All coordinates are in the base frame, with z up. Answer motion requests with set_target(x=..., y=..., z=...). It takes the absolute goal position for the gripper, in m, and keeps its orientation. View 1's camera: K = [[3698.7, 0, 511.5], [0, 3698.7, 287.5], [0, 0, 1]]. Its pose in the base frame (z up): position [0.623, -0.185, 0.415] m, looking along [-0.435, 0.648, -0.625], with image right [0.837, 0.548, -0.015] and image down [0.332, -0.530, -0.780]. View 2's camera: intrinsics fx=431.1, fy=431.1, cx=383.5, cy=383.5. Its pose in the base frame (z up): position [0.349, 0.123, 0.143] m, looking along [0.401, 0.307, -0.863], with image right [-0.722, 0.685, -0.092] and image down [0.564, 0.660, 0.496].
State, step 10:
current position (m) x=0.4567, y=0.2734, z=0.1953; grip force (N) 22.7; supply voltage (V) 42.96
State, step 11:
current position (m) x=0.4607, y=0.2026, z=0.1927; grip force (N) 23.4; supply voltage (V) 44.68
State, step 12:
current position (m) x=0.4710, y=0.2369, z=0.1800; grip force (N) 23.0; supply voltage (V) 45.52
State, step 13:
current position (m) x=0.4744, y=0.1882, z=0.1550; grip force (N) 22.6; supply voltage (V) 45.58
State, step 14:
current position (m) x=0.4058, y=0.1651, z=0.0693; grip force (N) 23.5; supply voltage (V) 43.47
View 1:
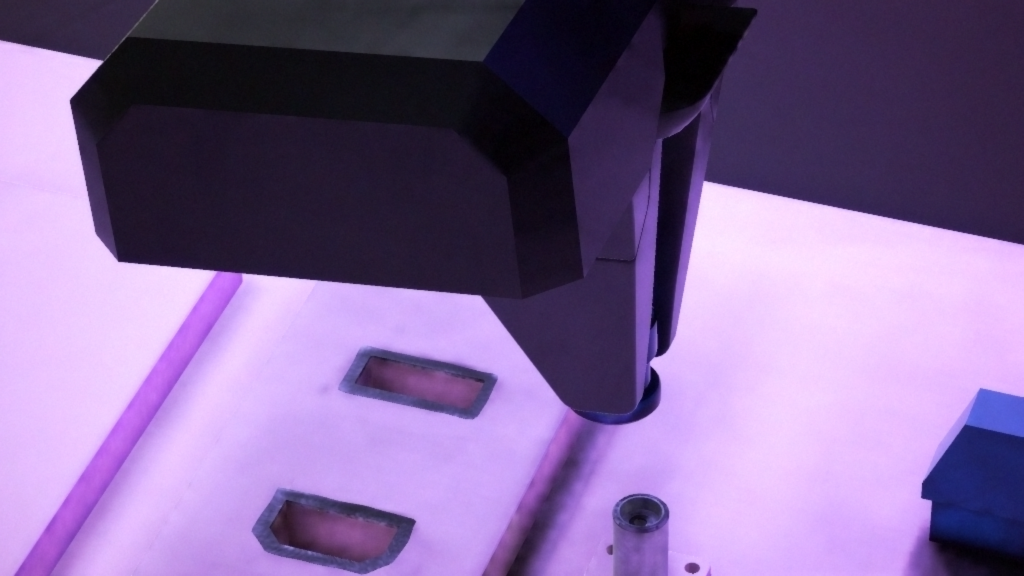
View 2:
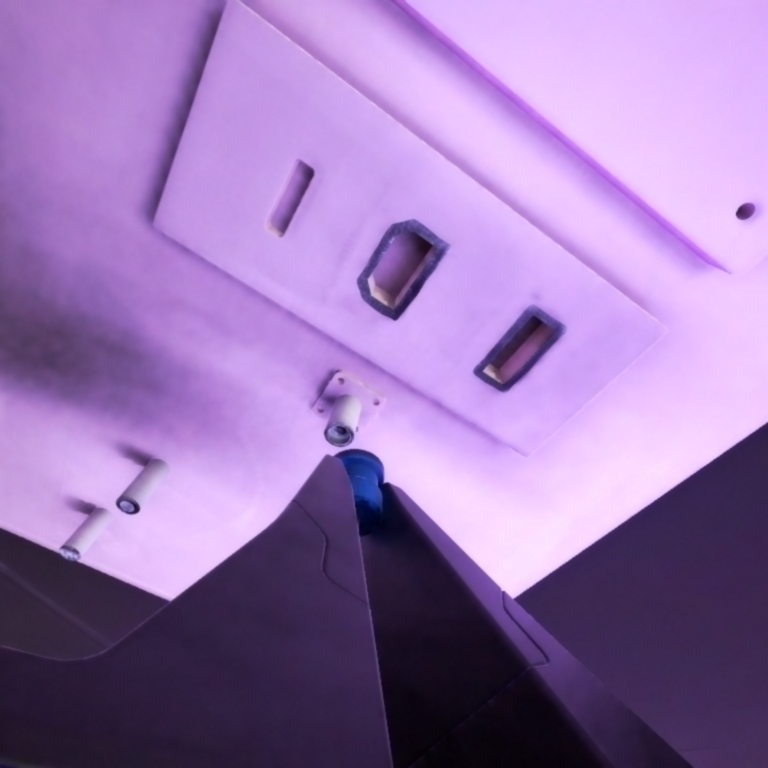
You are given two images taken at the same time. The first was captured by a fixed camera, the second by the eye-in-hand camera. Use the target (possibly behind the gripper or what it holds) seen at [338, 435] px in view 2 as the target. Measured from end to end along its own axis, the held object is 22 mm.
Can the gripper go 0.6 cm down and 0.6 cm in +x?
set_target(x=0.4118, y=0.1651, z=0.0633)

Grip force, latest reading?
23.5 N

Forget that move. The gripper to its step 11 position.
set_target(x=0.4607, y=0.2026, z=0.1927)
